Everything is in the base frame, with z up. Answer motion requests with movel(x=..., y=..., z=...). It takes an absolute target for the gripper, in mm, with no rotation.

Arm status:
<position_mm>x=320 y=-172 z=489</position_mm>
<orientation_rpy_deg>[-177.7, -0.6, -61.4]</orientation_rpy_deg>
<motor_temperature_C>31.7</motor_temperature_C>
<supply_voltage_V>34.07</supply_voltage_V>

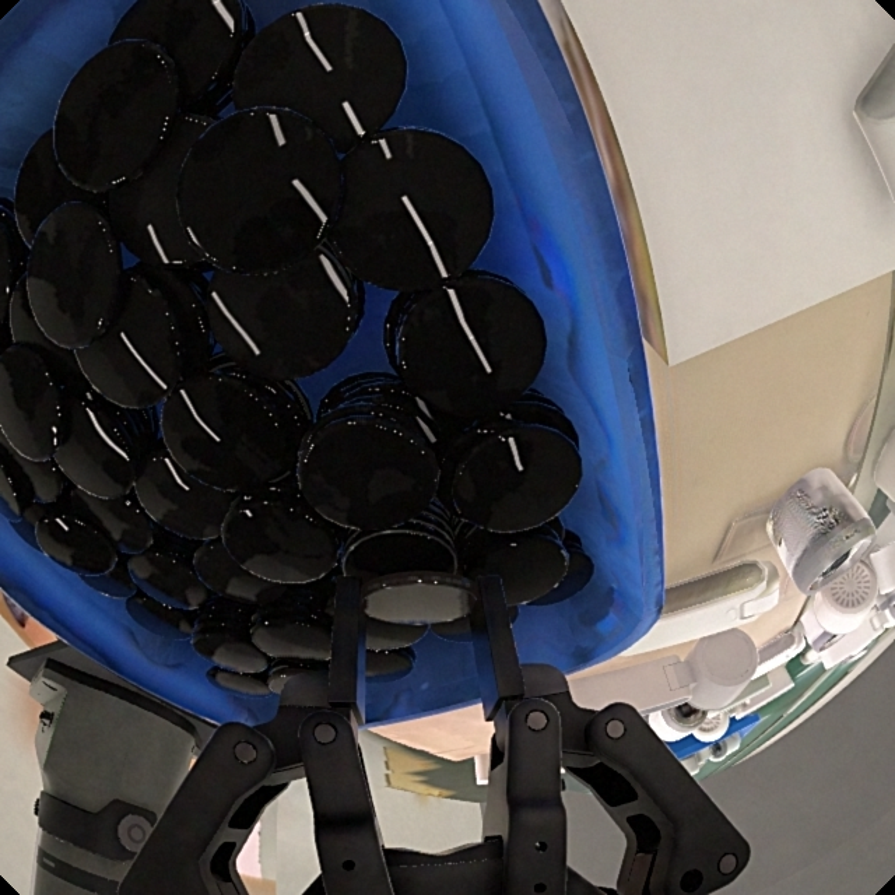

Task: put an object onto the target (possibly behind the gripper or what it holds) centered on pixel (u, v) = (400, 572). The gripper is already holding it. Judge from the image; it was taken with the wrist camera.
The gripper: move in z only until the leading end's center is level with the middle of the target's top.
movel(x=320, y=-172, z=479)
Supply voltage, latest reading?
34.07 V
